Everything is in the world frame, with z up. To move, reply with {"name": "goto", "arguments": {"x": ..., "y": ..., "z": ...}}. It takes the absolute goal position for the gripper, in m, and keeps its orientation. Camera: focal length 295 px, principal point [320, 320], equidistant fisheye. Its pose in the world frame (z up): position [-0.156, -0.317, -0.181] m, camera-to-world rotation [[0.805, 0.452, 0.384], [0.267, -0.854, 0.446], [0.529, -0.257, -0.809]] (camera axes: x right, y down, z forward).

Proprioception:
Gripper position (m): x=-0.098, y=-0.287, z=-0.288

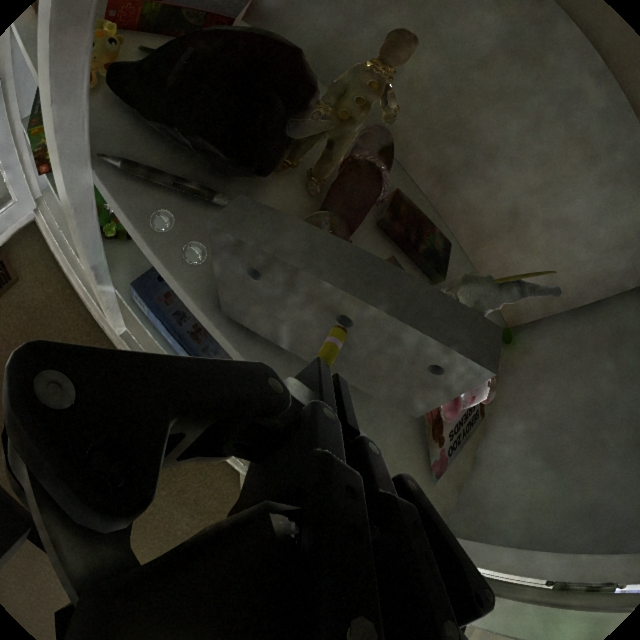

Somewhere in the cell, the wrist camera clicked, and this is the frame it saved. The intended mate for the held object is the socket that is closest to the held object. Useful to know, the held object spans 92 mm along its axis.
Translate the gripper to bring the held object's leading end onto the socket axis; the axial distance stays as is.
{"name": "goto", "arguments": {"x": -0.098, "y": -0.287, "z": -0.288}}
